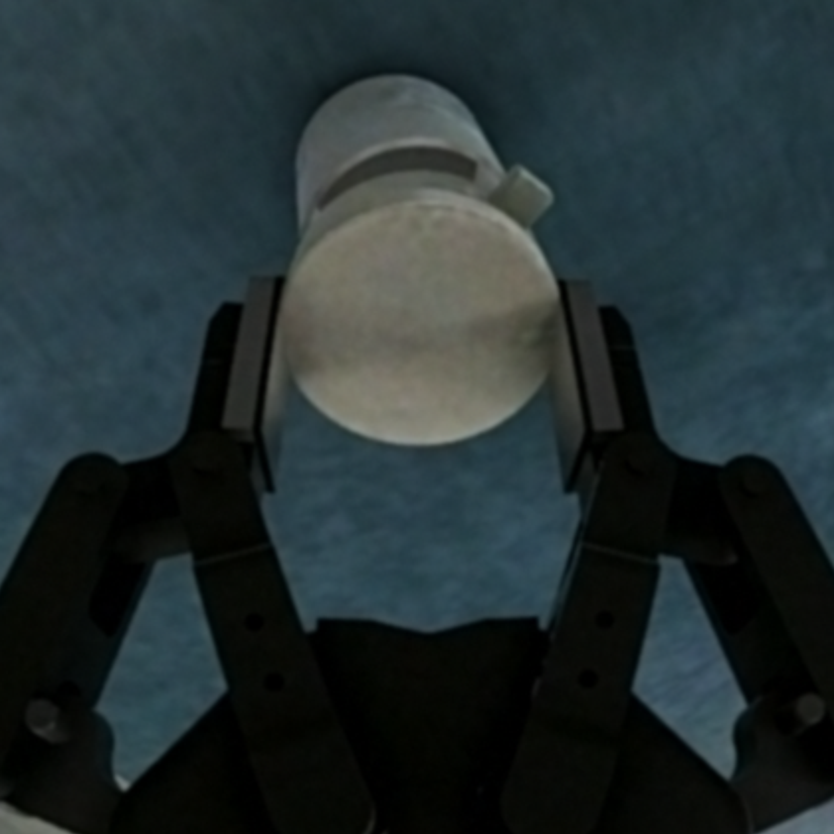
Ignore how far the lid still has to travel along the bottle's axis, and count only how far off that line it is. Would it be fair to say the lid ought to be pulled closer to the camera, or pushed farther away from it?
pulled
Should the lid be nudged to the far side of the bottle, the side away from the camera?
No
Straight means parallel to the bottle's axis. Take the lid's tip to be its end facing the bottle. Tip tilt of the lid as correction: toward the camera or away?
As correction, the tip should be tilted 5° toward the camera.
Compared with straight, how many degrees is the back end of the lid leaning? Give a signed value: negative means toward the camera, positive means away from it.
-5°
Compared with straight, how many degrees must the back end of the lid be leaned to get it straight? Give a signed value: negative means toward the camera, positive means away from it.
+5°
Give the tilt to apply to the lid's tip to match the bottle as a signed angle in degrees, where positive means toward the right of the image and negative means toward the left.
-6°
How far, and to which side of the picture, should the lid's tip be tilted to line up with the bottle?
6° to the left
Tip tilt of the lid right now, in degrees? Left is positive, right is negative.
-6°
